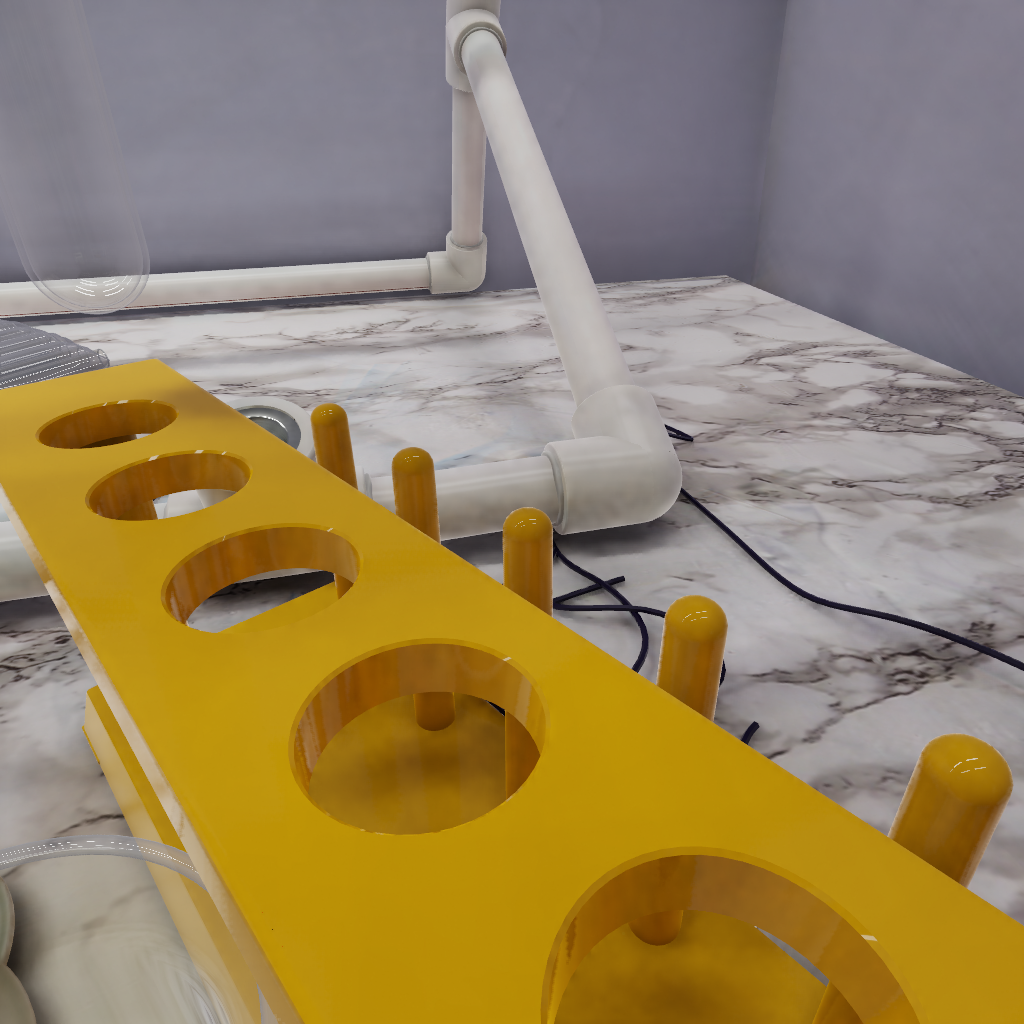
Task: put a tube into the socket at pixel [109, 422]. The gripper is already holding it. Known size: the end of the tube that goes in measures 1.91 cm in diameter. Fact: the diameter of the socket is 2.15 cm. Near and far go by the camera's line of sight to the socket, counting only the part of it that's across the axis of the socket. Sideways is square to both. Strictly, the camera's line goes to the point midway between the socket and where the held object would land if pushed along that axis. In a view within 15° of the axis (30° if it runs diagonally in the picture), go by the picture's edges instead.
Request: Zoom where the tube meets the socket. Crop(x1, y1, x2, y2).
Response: crop(0, 10, 620, 630)
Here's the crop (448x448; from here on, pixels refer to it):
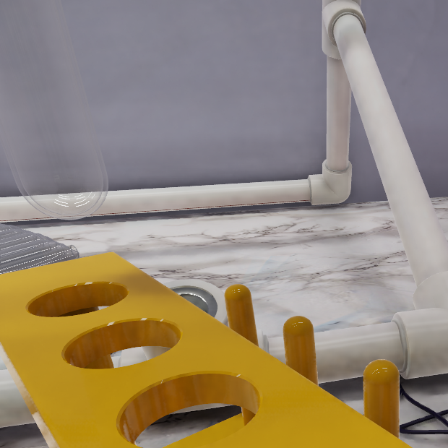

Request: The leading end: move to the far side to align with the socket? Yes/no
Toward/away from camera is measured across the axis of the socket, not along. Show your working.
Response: Leading end at (75, 217), socket at (79, 298)
Gap along the axis ≈ 16.6 mm
Pushed straight in, it lands at (93, 280)
Its miss has a component of 14.8 px to the far side
Scale that way ≈ 1.26 px/mm
Offset = 14.8 / 1.26 = 11.7 mm
=> no

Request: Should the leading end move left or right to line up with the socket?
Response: left

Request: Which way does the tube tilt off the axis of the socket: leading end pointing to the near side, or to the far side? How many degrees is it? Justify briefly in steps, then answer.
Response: If it were straight, the tube would be seen about 78° from end-on
It's seen about 73° from end-on
Its rear end leans 78 - 73 = 5° to the near side, so its leading end points to the far side
=> far side, 5°

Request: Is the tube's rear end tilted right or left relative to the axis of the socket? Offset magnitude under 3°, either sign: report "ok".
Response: ok

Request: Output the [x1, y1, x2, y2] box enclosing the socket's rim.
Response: [27, 282, 127, 316]

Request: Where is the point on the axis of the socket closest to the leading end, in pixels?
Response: (58, 230)

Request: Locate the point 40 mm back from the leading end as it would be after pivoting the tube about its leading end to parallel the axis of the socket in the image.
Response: (19, 27)

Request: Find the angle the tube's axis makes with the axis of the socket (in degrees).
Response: 5°
